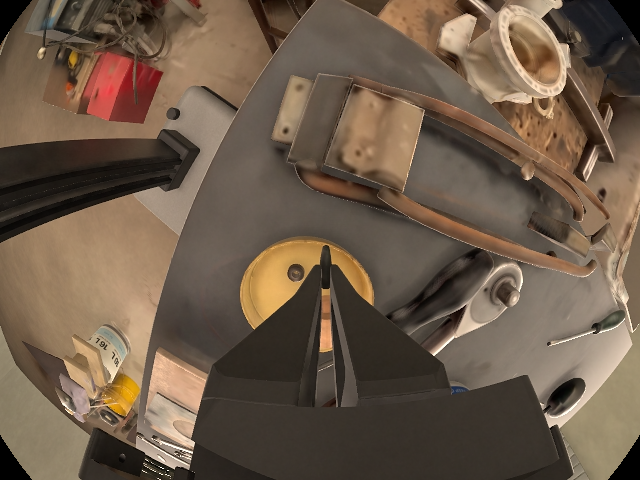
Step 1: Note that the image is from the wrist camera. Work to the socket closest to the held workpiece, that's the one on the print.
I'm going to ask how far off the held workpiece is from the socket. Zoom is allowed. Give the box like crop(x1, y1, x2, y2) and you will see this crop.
crop(260, 230, 390, 360)
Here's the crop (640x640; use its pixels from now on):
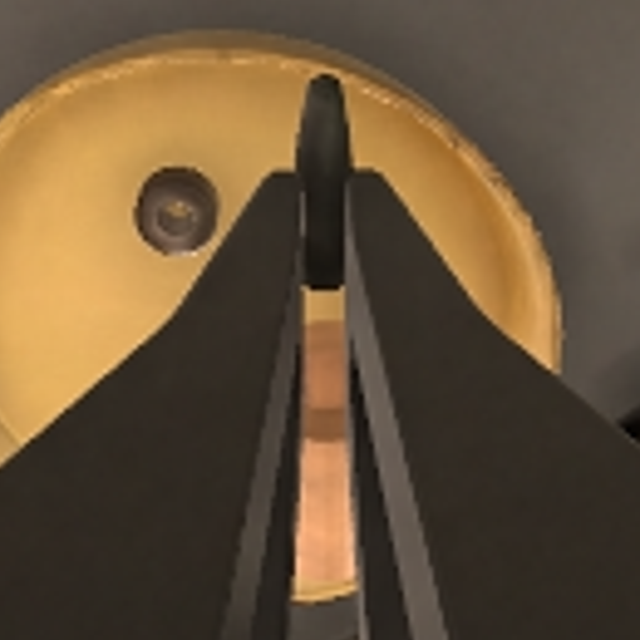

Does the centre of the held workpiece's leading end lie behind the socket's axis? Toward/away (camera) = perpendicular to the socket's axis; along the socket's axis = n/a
No

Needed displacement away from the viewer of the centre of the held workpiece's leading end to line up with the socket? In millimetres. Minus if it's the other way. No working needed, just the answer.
3.9

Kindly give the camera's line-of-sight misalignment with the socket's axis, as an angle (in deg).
43

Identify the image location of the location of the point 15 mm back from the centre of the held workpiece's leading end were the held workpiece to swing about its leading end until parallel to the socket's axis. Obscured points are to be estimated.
x=322, y=152

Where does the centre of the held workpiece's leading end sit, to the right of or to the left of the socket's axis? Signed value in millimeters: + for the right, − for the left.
-0.3

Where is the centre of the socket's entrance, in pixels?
x=327, y=378

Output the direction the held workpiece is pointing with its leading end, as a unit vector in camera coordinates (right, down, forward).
[0.02, 0.80, 0.60]

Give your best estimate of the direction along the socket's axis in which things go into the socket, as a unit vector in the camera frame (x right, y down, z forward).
[0.02, 0.84, 0.54]

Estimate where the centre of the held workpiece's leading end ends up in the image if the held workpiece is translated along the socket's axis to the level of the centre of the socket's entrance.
x=324, y=405

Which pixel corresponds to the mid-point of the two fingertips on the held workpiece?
x=324, y=219

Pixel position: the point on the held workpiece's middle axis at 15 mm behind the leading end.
x=323, y=160

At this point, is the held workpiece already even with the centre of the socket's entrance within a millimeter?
No

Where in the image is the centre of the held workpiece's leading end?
x=323, y=276

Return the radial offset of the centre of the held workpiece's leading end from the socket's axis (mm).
3.9
